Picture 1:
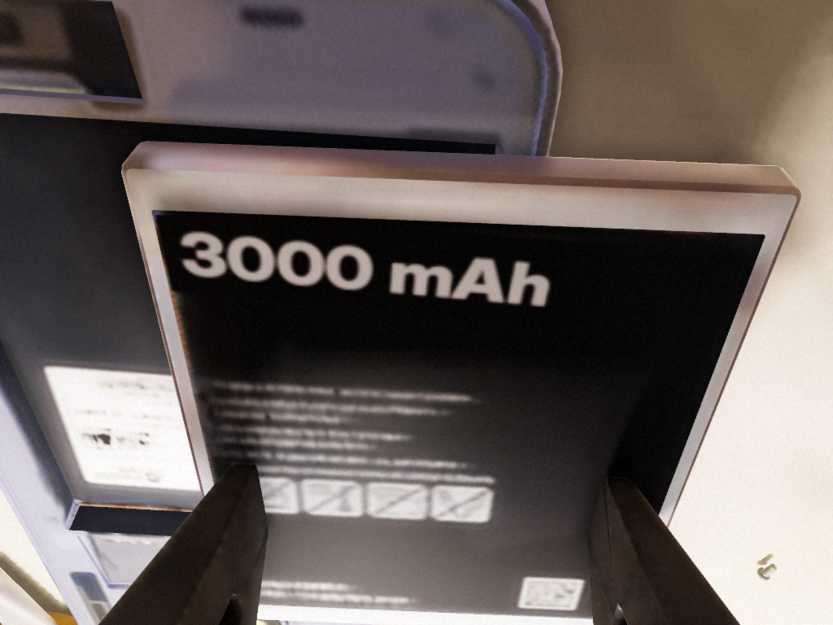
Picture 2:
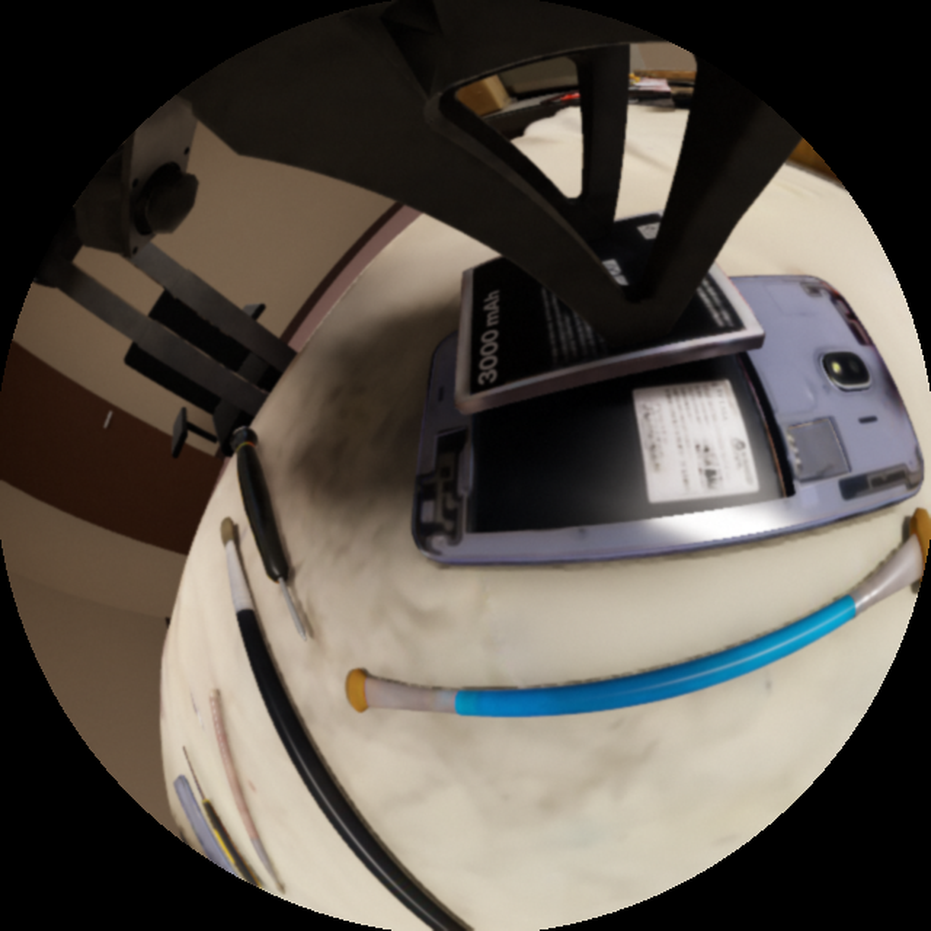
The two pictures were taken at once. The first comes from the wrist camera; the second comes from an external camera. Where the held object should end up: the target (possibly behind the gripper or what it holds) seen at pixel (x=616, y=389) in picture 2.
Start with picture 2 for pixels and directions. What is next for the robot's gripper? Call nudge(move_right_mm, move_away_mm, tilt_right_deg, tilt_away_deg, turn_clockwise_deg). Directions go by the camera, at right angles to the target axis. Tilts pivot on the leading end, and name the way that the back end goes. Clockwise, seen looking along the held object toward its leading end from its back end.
nudge(3.4, -29.3, 4, 0, 2)
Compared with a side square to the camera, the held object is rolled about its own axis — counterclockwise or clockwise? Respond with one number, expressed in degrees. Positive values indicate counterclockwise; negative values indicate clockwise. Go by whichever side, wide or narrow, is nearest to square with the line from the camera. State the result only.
1
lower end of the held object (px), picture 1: (440, 433)
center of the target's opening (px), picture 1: (226, 387)
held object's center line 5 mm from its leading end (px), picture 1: (440, 463)
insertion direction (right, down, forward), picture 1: [0.03, -0.66, 0.75]
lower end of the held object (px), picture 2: (587, 294)
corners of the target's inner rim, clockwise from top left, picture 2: (475, 332), (710, 286), (797, 496), (465, 534)
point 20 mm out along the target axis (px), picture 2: (609, 333)
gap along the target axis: 0.70 cm
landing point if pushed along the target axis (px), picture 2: (591, 311)
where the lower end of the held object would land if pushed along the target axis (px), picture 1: (440, 393)
